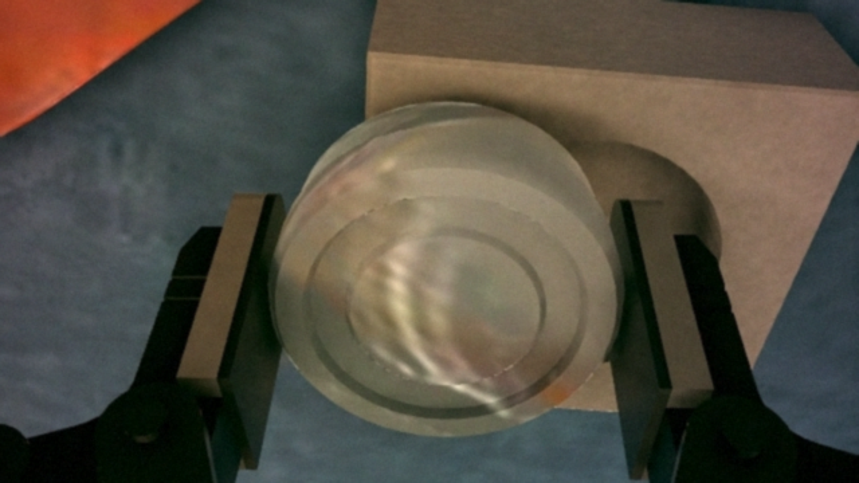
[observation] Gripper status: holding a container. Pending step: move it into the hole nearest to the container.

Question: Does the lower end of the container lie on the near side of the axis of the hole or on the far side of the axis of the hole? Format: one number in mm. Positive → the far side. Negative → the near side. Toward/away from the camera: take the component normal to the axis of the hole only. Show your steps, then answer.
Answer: Leading end at (446, 236), hole at (569, 265)
Gap along the axis ≈ 4.8 mm
Pushed straight in, it lands at (447, 219)
Its miss has a component of 56.0 px to the near side
Scale that way ≈ 4.4 px/mm
Offset = 56.0 / 4.4 = 12.7 mm
Answer: -12.7
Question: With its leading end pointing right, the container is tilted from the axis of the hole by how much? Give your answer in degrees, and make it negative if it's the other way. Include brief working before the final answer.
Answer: Leading end at (446, 236)
20 mm back along its center line: (445, 309)
If it were straight, that would be at (445, 317)
The difference has a component of 1.0 px right
At about 6.65 px/mm, that's 1.0 / 6.65 = 0.2 mm
Its tail end leans asin(0.2 / 20) = 1° that way, so its leading end points left
Answer: -1
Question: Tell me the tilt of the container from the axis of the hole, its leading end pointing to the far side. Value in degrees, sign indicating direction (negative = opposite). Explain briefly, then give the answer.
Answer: If it were straight, the container would be seen about 38° from end-on
It's seen about 33° from end-on
Its tail end leans 38 - 33 = 5° to the near side, so its leading end points to the far side
Answer: 5
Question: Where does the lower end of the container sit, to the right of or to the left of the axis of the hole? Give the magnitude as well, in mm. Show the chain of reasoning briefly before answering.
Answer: Leading end at (446, 236), hole at (569, 265)
Gap along the axis ≈ 4.8 mm
Pushed straight in, it lands at (447, 219)
Its miss has a component of 118.1 px left
Scale that way ≈ 5.65 px/mm
Offset = 118.1 / 5.65 = 20.9 mm
Answer: left, 20.9 mm
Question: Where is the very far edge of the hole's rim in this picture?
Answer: (571, 367)
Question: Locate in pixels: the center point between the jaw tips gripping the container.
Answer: (446, 251)
